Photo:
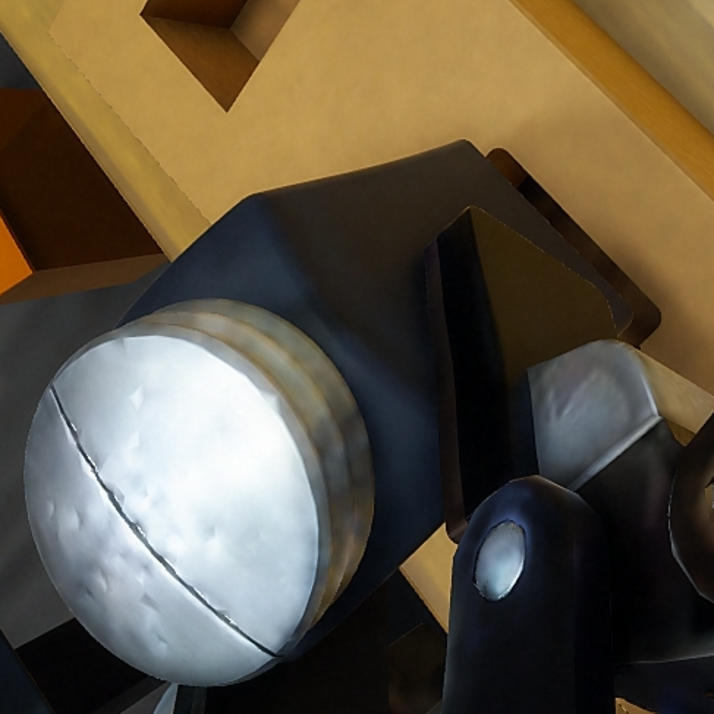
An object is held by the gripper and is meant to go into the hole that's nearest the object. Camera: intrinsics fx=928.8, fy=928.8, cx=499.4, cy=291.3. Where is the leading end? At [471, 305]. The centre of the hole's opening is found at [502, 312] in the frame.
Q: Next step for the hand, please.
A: Tilt the object's back end 7° toward the top of the picture and 3° to the far side, pivoting on its leading end. Move the object 3 mm toward the bottom of the picture and 1 mm to the near side. Then slide it straight in.

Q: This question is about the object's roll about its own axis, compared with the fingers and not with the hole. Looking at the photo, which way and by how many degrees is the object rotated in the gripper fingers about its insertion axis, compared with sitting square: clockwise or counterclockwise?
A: counterclockwise, 4°

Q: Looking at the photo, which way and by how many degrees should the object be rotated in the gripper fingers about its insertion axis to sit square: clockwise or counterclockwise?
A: clockwise, 4°

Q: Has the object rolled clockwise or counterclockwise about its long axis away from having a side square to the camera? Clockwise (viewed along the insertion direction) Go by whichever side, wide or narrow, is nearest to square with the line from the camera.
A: Counterclockwise

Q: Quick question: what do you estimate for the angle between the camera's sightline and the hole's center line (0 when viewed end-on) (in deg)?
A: 27

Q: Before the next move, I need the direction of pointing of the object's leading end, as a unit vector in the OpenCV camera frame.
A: [0.35, -0.24, 0.91]

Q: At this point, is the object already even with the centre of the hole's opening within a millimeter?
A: No

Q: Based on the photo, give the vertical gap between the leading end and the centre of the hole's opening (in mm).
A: 7

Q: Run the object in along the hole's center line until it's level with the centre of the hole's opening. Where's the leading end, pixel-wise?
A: [492, 298]

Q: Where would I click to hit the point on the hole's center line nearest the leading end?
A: [481, 320]
